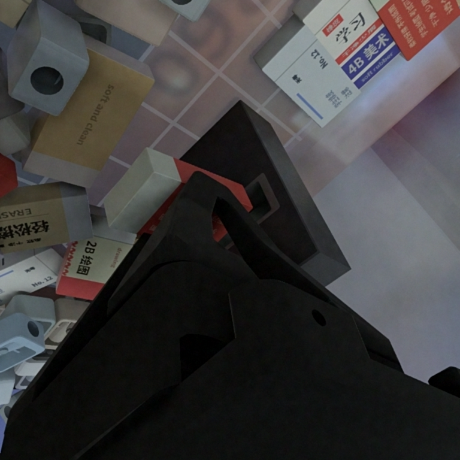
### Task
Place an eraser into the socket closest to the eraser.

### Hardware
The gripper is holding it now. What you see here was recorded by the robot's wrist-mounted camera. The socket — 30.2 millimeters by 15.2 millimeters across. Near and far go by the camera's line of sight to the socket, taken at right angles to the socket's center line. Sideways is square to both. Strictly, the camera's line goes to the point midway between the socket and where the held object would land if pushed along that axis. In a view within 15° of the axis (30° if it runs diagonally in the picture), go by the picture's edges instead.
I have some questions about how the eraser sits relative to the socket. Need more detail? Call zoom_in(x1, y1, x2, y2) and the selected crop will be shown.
zoom_in(100, 100, 360, 360)
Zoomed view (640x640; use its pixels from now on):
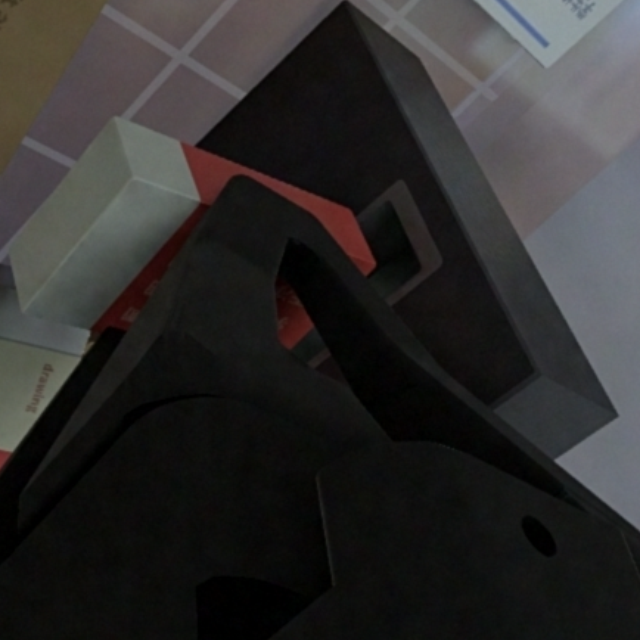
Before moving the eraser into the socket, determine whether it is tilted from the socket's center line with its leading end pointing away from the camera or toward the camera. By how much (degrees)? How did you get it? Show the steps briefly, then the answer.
If it were straight, the eraser would be seen about 47° from end-on
It's seen about 48° from end-on
Its back end leans 48 - 47 = 1° away from the camera, so its leading end points toward the camera
Answer: 1 degree toward
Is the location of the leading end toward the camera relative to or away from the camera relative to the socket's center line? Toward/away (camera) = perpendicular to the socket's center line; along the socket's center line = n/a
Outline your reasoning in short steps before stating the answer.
Leading end at (309, 292), socket at (334, 291)
Gap along the axis ≈ 3.6 mm
Pushed straight in, it lands at (323, 299)
Its miss has a component of 6.4 px away from the camera
Scale that way ≈ 4.44 px/mm
Offset = 6.4 / 4.44 = 1.4 mm
Answer: Away
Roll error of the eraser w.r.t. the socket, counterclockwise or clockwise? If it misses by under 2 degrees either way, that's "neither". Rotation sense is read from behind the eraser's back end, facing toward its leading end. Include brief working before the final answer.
Across its leading end, its midline runs from (256, 344) to (365, 236)
Matched to the socket, that would run from (256, 344) to (365, 236)
So it's rolled about 0°
Answer: neither
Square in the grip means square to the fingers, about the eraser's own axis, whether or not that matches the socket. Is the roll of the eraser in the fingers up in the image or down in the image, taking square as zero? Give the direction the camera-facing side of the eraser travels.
Down
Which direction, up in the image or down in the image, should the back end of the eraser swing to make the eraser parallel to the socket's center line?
Up
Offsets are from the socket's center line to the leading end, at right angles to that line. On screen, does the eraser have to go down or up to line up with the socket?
Up
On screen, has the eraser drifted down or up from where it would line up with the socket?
Down
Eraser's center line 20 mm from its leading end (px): (209, 261)
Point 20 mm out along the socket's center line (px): (246, 247)
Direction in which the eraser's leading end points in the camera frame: [0.71, 0.21, 0.68]
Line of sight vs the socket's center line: 46 degrees
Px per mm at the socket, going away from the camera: 4.5
